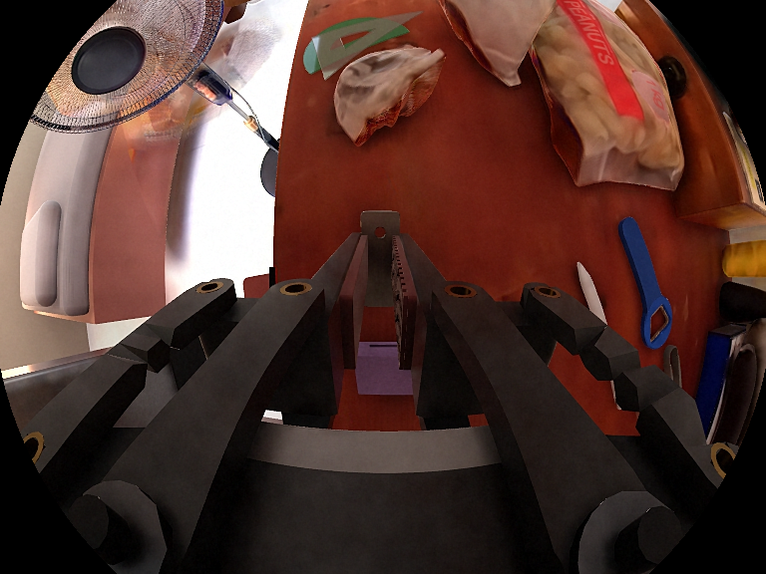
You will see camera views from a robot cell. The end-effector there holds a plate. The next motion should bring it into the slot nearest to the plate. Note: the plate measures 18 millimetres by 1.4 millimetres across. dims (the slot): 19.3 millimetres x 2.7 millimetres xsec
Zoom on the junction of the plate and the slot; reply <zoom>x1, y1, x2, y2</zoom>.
<zoom>250, 150, 490, 390</zoom>
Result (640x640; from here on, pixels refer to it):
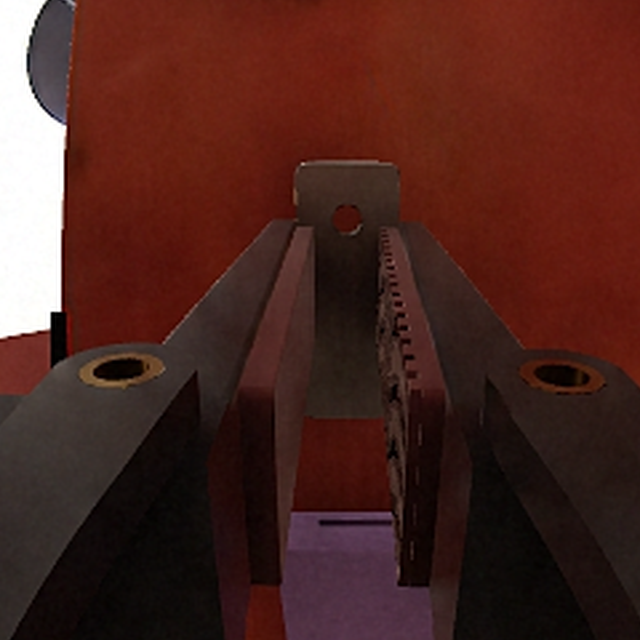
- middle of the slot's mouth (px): x=363, y=523
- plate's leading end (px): x=345, y=417
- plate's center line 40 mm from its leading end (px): x=347, y=207
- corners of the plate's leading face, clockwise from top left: x=300, y=416, x=390, y=415, x=391, y=418, x=300, y=419
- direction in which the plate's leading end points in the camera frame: [-0.01, 0.93, 0.37]
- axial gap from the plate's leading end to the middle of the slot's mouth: 25.7 mm
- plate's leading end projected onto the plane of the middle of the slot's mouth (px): x=352, y=529
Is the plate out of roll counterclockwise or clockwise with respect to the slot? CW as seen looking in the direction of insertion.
counterclockwise
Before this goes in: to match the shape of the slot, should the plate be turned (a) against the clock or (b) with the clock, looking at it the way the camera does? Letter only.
b
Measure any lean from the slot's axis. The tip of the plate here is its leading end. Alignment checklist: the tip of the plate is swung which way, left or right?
left
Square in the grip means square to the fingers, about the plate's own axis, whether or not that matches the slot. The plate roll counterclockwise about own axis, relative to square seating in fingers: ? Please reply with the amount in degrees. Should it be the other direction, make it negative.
2
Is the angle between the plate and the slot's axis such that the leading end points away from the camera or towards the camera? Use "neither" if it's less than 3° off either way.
neither
